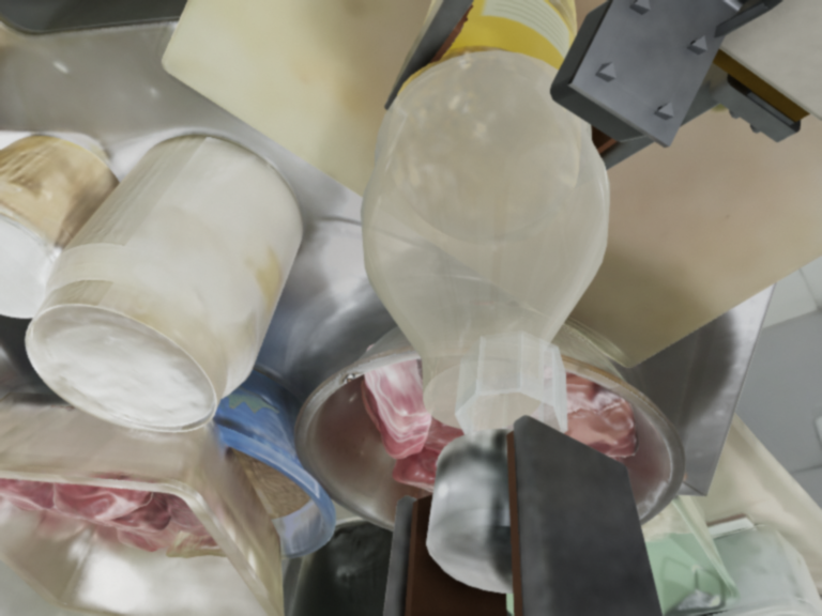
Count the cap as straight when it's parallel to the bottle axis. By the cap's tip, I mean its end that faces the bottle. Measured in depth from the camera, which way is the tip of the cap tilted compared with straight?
Away from the camera
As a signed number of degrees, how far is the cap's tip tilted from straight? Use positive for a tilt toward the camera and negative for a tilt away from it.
-2°
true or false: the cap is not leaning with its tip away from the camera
false
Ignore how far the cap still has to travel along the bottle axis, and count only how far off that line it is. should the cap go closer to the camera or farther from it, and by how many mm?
closer to the camera, 4 mm
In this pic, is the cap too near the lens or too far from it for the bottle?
Too far
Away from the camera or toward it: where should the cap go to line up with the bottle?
Toward it
